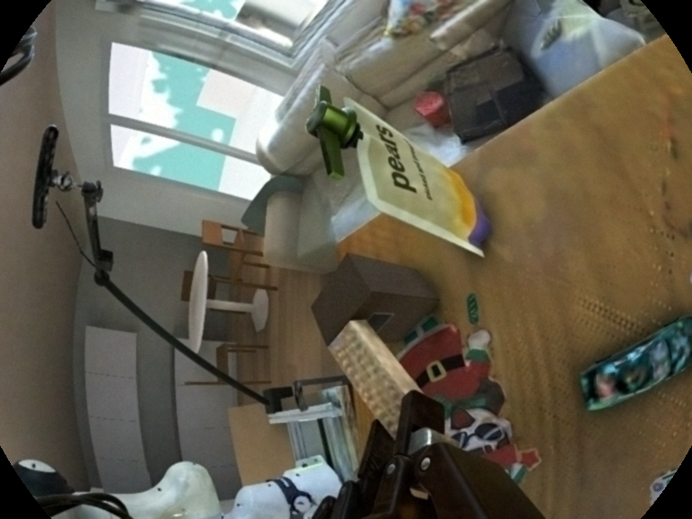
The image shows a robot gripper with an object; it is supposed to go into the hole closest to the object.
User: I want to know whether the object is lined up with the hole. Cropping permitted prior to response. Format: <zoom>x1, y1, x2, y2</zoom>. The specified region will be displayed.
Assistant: <zoom>260, 280, 410, 430</zoom>
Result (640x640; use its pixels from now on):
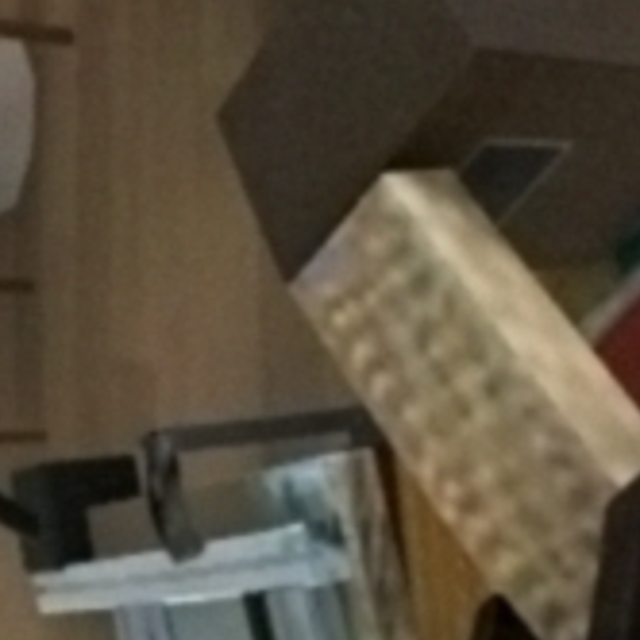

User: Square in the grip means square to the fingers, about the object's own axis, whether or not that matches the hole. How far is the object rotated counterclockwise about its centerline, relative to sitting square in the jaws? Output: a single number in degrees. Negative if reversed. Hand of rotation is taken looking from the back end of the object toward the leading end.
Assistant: -6

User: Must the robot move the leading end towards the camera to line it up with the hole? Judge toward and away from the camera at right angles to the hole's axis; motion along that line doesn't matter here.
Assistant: No

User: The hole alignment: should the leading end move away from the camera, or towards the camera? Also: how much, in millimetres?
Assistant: Away, 15 mm

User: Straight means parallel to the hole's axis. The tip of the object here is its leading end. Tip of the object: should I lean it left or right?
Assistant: Right.

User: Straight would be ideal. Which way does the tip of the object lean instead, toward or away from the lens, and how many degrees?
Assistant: Toward the lens, 6°

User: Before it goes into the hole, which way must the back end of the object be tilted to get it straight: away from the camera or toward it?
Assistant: The back end must be tilted 6° toward the camera.

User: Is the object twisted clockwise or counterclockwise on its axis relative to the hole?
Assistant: Clockwise

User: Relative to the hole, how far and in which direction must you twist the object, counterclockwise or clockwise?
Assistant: Twist it 5° counterclockwise.

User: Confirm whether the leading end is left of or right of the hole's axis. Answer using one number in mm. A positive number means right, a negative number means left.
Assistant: -15

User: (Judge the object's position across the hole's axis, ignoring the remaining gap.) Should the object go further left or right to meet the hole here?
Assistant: right
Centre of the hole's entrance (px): (475, 203)
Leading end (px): (367, 228)
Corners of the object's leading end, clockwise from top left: (381, 170), (451, 165), (355, 277), (284, 289)
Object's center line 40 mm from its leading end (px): (540, 463)
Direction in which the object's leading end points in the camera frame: [-0.53, -0.63, 0.57]
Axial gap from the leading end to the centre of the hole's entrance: 3 mm
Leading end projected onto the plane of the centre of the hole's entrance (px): (358, 209)
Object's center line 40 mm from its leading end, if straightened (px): (494, 484)
